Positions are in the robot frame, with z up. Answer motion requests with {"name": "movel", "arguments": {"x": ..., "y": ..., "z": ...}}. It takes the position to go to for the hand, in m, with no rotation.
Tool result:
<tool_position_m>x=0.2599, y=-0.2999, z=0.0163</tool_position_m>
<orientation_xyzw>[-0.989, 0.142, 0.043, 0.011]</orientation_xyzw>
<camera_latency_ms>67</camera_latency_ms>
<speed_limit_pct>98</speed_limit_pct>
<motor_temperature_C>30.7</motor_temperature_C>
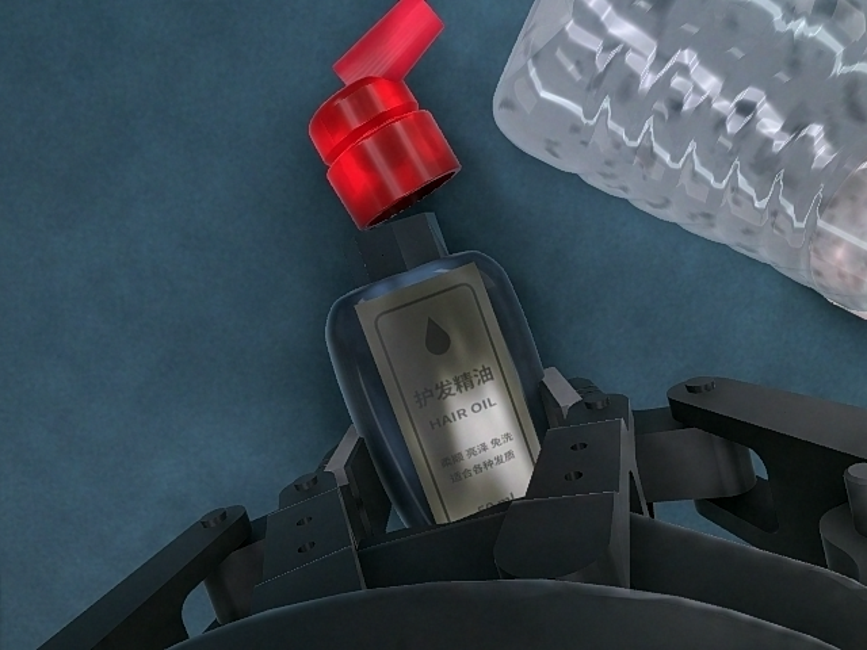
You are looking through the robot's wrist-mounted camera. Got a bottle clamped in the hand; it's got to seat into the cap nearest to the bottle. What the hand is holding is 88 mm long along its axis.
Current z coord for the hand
0.0163
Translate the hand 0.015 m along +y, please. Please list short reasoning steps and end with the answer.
Now at x=0.2599, y=-0.2999, z=0.0163
Move by x=0.0000, y=0.0150, z=0.0000
x: 0.2599 + 0.0000 = 0.2599
y: -0.2999 + 0.0150 = -0.2849
z: 0.0163 + 0.0000 = 0.0163
Answer: {"name": "movel", "arguments": {"x": 0.2599, "y": -0.2849, "z": 0.0163}}
